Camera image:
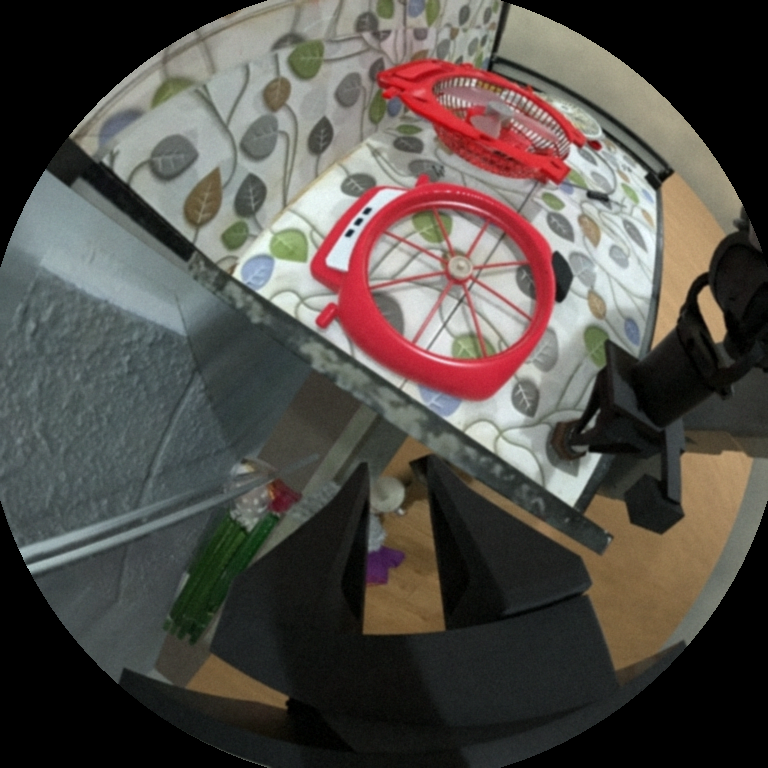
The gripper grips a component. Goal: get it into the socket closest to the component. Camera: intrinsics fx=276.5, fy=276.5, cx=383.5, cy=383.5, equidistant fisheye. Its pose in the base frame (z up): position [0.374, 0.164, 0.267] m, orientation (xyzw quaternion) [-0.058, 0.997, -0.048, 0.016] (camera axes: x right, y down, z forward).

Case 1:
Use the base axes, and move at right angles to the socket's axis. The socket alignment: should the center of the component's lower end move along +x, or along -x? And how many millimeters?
+x, 2 mm
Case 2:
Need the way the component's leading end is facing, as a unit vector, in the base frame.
[-0.13, -0.07, -0.99]
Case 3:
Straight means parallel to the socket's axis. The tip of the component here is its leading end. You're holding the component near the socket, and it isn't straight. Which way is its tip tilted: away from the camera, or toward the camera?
away
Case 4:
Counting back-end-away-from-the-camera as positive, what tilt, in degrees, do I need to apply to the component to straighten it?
7 degrees
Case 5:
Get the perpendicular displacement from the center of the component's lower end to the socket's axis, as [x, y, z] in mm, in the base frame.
[2.3, 2.7, 0.0]
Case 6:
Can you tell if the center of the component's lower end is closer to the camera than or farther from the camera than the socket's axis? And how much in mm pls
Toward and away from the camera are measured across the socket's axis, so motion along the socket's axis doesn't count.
farther, 2 mm
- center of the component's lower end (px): x=580, y=437
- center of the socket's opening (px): x=576, y=439
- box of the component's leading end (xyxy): [569, 423, 591, 451]
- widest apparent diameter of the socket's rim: 29 px
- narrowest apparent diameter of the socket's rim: 21 px
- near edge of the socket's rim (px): x=565, y=438
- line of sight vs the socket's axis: 39°
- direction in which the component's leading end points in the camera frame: [0.16, 0.04, 0.99]
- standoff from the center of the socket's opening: 4 mm
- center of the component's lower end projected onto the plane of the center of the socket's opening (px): x=578, y=437
